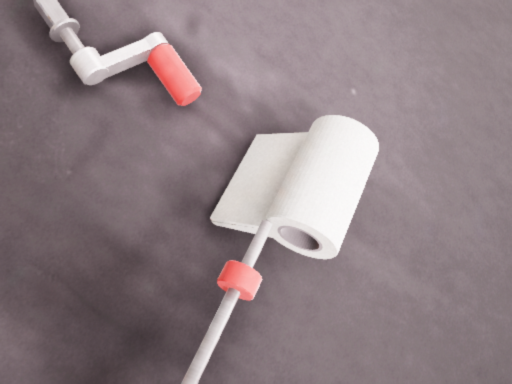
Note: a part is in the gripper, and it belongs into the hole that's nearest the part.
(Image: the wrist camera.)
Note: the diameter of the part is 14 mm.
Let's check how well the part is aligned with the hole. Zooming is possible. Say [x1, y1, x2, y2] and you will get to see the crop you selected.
[190, 150, 400, 360]
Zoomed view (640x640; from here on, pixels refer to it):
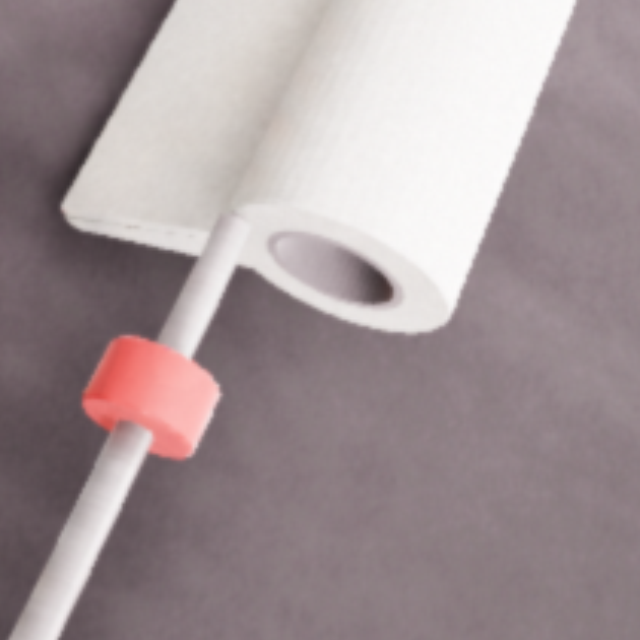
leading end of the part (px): (238, 218)
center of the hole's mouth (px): (334, 271)
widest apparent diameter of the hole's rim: 128 px
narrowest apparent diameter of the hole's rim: 47 px
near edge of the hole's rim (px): (346, 250)
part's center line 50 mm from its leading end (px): (49, 607)
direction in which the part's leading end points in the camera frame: [0.41, -0.79, 0.46]
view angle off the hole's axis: 68°
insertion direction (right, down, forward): [0.42, -0.80, 0.42]
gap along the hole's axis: 2 mm
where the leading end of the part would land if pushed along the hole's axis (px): (246, 202)
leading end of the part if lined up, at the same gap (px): (327, 287)
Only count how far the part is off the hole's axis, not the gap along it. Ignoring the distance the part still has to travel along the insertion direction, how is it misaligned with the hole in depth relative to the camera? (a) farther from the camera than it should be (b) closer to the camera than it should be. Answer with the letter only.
b
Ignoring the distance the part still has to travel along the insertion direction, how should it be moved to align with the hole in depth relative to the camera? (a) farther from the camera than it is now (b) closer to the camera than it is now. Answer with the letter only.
a
